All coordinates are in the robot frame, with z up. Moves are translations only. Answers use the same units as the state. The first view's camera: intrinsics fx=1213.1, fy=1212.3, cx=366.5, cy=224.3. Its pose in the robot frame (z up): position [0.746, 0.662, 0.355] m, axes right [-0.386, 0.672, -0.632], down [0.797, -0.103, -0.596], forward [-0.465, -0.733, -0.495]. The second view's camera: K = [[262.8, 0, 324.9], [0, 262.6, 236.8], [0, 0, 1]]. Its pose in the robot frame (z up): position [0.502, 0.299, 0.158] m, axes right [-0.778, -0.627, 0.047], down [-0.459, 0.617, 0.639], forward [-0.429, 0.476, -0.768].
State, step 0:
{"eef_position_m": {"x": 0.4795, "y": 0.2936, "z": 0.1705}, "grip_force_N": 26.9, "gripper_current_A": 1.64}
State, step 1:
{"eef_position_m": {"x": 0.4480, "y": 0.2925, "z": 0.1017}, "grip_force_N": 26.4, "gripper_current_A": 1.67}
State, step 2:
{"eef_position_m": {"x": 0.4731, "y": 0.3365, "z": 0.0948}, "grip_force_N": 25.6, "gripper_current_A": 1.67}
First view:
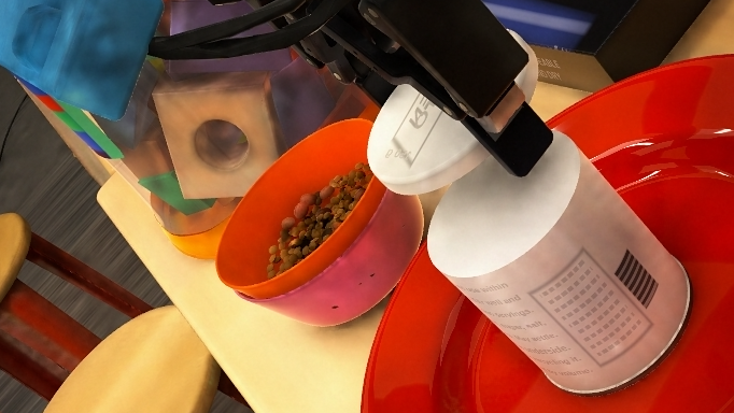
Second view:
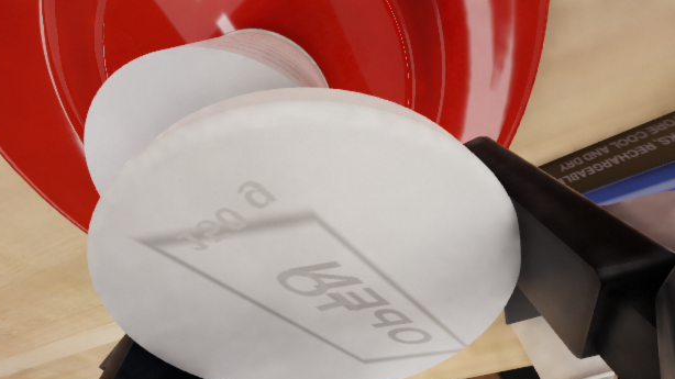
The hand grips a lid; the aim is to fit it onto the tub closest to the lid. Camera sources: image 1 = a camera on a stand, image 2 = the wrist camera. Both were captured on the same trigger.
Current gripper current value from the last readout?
1.67 A
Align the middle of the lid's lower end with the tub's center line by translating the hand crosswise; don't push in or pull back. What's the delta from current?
{"x": 0.0220, "y": 0.0109, "z": 0.0000}
